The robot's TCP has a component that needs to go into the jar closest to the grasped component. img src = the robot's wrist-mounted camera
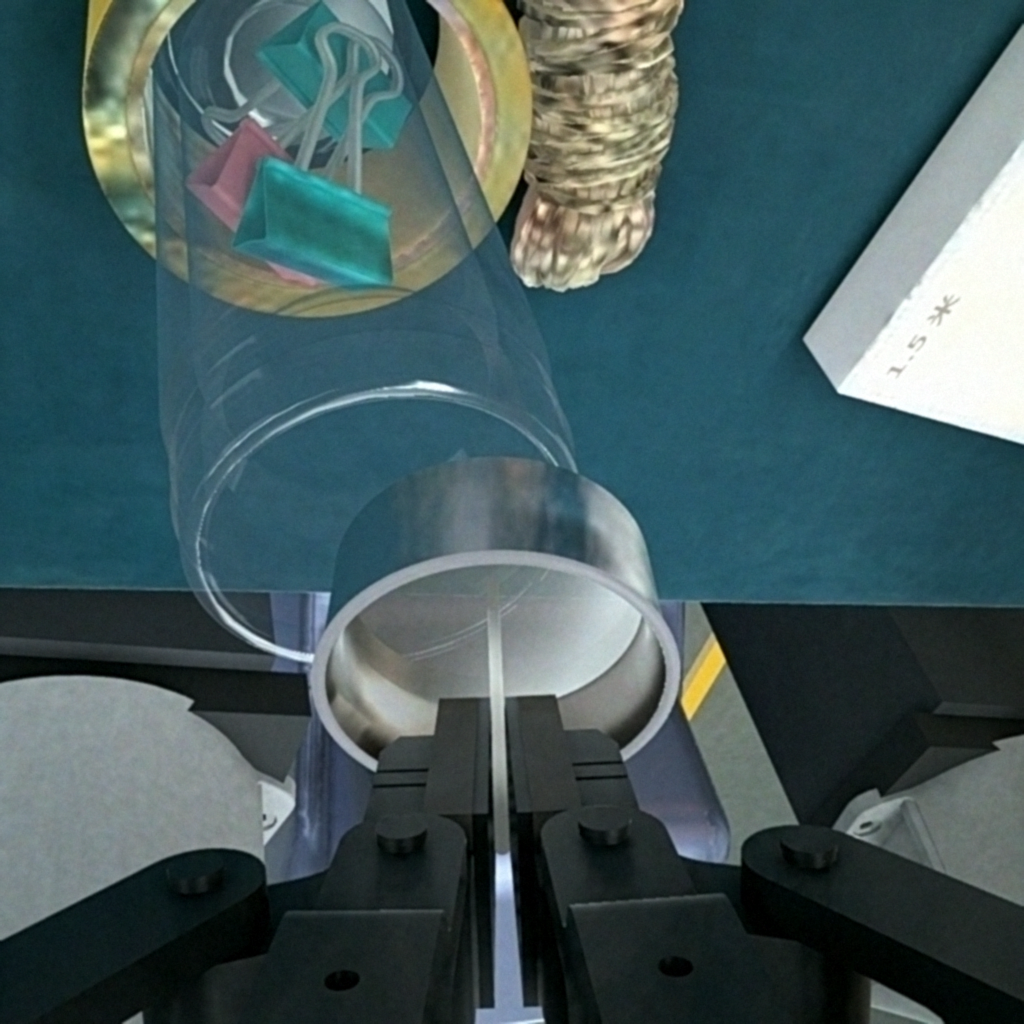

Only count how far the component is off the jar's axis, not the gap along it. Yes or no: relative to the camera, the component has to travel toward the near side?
Yes

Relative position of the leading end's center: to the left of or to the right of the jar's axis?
Right

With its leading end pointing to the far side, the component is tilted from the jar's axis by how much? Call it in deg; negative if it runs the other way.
6

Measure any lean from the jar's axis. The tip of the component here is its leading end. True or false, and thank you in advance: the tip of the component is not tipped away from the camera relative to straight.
False

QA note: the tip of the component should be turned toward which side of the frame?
Left

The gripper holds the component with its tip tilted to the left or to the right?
The tip is tilted to the right.
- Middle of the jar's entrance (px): [389, 541]
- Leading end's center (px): [492, 579]
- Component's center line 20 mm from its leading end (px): [496, 679]
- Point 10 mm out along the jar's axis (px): [399, 589]
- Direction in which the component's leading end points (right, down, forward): [-0.04, -0.65, 0.76]
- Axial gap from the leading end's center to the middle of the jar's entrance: 8 mm
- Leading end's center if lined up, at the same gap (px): [397, 579]
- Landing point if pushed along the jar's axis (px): [481, 542]
